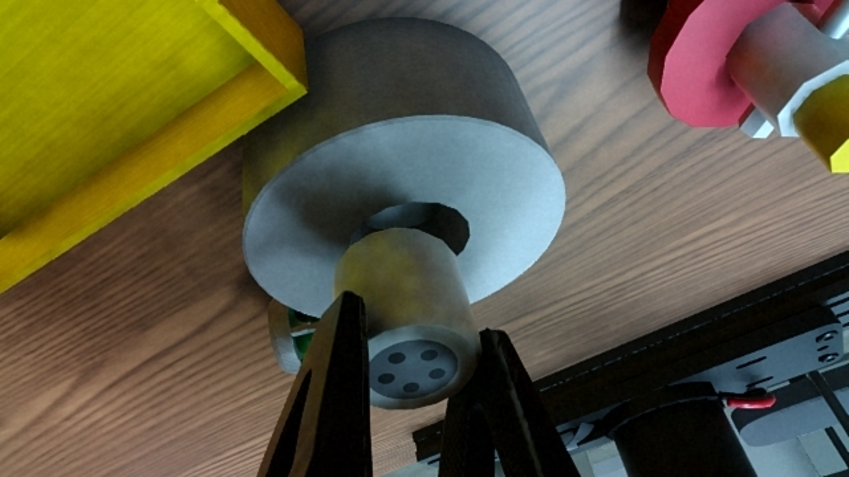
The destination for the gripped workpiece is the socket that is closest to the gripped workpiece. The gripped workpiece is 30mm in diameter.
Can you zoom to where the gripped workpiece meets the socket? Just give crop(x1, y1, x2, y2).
crop(250, 90, 560, 400)
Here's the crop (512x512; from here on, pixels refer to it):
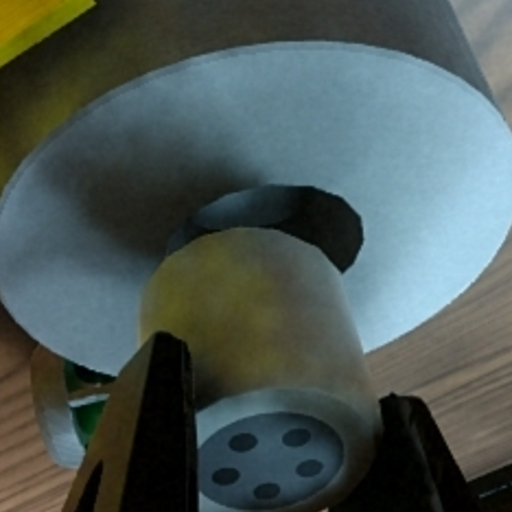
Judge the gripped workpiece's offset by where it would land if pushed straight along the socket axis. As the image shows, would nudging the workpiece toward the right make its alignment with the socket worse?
No
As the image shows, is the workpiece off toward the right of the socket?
No
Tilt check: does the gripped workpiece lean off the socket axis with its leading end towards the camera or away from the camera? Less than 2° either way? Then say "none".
Away
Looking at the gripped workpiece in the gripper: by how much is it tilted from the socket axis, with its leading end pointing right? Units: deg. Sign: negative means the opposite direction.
1
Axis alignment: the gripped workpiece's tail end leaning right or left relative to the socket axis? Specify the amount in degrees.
Left, 1°
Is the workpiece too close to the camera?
Yes.
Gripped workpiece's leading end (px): x=240, y=300
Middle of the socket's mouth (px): x=265, y=252
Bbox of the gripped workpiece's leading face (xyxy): [142, 222, 336, 368]
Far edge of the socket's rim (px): x=275, y=308
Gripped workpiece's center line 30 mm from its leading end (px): x=268, y=463
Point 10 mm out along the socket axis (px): x=276, y=304
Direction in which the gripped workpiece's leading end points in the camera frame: [-0.15, -0.63, 0.77]
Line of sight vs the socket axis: 53°
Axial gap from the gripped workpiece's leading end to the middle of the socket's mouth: 11 mm
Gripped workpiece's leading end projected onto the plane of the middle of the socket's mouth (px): x=229, y=242
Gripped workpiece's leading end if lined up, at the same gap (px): x=278, y=309
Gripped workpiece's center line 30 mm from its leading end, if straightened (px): x=277, y=490
